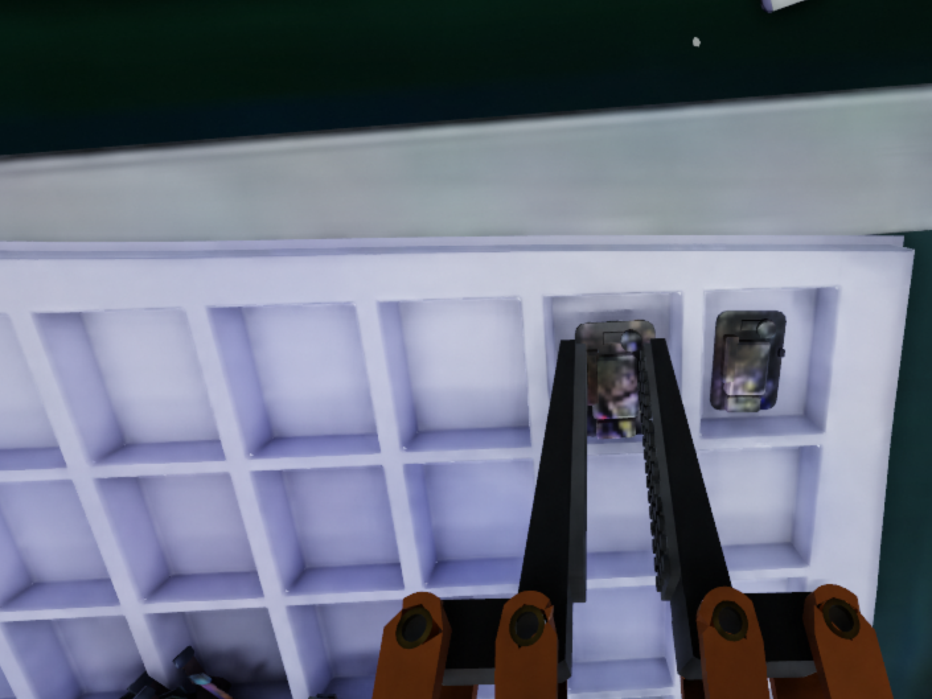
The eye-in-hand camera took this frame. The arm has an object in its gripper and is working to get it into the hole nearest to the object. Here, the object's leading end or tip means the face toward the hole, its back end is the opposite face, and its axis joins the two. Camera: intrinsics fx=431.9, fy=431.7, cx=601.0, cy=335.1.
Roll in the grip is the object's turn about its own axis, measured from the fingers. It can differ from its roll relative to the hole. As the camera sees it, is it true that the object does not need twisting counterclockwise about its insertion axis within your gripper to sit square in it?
Yes

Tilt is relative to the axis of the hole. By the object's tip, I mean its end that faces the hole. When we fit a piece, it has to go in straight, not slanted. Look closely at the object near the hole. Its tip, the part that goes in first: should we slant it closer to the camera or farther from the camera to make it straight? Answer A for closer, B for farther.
A
